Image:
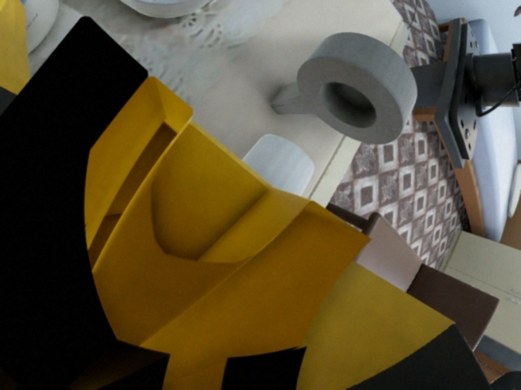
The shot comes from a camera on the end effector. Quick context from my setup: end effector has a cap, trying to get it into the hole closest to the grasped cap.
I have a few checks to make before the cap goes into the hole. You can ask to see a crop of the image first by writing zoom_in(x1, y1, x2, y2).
zoom_in(210, 20, 400, 210)
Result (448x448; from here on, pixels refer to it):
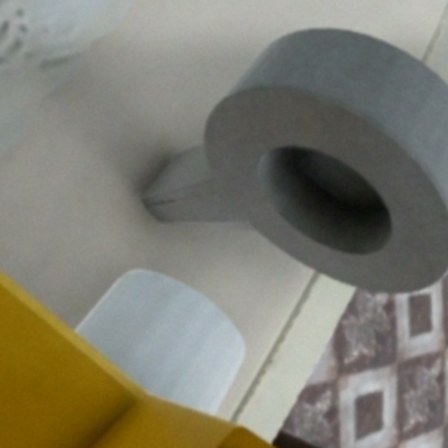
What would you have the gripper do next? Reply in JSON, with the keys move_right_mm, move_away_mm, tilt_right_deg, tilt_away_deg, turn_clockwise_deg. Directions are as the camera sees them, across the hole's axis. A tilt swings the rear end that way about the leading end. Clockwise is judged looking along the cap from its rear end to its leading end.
{"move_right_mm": 7.5, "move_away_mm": -3.4, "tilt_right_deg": -1, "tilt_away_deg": 5, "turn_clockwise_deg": 0}
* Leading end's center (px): [184, 314]
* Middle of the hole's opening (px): [322, 203]
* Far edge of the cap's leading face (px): [173, 336]
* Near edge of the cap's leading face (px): [198, 286]
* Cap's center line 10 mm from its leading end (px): [145, 372]
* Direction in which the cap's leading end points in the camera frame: [0.55, -0.82, 0.16]
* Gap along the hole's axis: 25.4 mm
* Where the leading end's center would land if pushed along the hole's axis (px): [273, 185]
